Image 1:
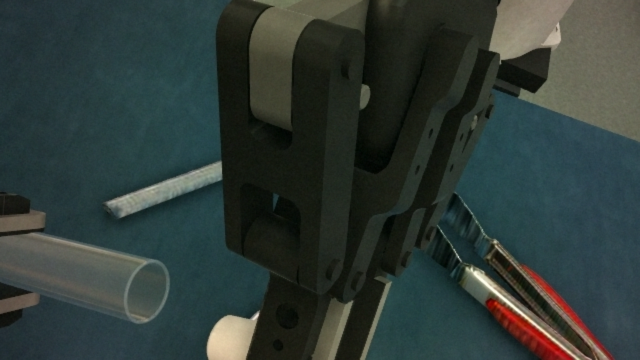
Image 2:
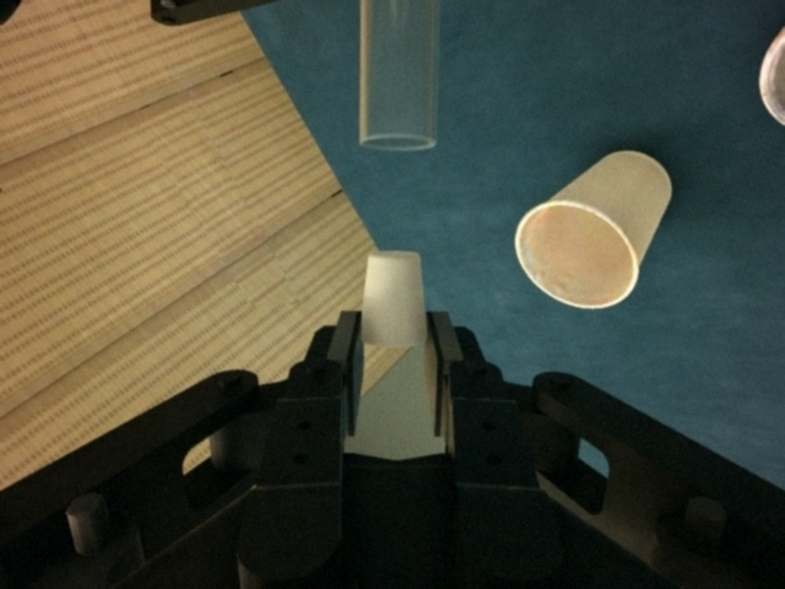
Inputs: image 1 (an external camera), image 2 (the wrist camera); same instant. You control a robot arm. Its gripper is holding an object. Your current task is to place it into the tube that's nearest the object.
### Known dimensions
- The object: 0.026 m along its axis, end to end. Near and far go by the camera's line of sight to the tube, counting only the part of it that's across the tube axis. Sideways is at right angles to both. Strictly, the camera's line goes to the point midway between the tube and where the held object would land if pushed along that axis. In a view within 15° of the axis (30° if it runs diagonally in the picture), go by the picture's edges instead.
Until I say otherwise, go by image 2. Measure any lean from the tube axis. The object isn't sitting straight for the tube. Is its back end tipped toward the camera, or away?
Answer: Away
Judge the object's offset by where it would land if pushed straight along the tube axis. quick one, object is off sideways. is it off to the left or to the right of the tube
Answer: to the left
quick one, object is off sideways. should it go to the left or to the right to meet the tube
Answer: to the right
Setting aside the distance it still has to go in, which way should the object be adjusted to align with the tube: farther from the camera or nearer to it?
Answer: Nearer
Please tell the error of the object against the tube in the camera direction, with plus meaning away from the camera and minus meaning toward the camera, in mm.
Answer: +8 mm
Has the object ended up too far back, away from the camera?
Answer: Yes
